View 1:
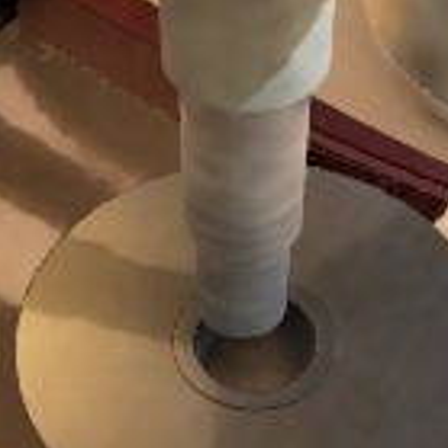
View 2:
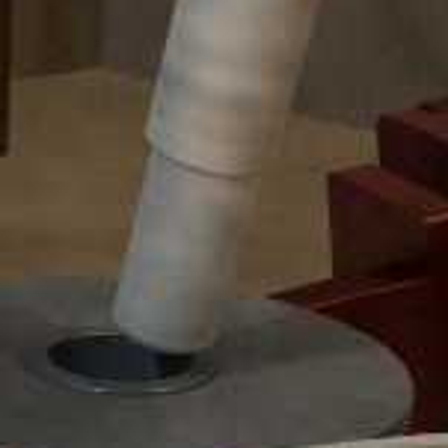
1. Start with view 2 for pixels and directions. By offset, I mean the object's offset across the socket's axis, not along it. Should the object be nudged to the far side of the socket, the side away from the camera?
Yes
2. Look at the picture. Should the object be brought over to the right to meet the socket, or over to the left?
left
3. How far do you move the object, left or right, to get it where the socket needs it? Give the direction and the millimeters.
3.8 mm left
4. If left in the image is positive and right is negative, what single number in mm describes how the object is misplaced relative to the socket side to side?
-3.8 mm
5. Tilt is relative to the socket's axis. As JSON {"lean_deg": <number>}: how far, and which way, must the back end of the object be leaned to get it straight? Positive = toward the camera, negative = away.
{"lean_deg": -8}
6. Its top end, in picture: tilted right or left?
right
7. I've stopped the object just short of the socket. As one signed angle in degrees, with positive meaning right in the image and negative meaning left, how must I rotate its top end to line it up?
-10°
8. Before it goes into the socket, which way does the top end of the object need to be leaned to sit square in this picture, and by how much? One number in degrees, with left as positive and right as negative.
10°
